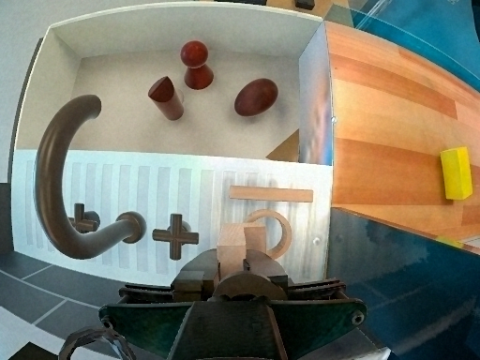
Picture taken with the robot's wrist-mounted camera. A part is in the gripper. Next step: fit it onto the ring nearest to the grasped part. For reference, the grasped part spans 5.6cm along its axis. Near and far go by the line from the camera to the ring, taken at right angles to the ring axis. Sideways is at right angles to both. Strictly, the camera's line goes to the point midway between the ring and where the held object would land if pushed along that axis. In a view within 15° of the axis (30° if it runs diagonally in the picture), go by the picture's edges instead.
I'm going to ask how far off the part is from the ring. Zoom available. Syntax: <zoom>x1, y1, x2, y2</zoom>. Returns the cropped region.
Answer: <zoom>170, 150, 330, 310</zoom>
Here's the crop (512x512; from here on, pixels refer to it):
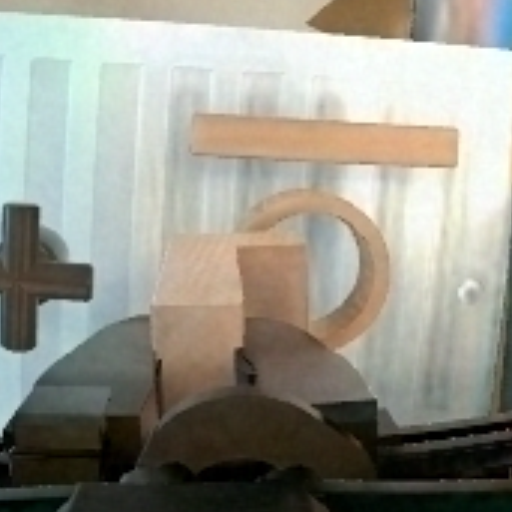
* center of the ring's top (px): (311, 277)
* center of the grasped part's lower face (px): (237, 291)
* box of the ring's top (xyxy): [227, 194, 391, 356]
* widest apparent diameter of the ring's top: 168 px
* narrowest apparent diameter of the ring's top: 157 px
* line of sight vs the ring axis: 17°
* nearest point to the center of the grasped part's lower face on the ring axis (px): (312, 279)
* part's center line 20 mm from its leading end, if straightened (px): (246, 314)
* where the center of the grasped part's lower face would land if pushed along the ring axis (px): (236, 289)
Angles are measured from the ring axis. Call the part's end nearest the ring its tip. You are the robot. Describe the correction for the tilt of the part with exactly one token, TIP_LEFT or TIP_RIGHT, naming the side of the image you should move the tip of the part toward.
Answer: TIP_LEFT
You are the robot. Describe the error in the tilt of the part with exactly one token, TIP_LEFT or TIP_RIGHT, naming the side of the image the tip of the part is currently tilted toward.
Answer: TIP_RIGHT
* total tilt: 4°
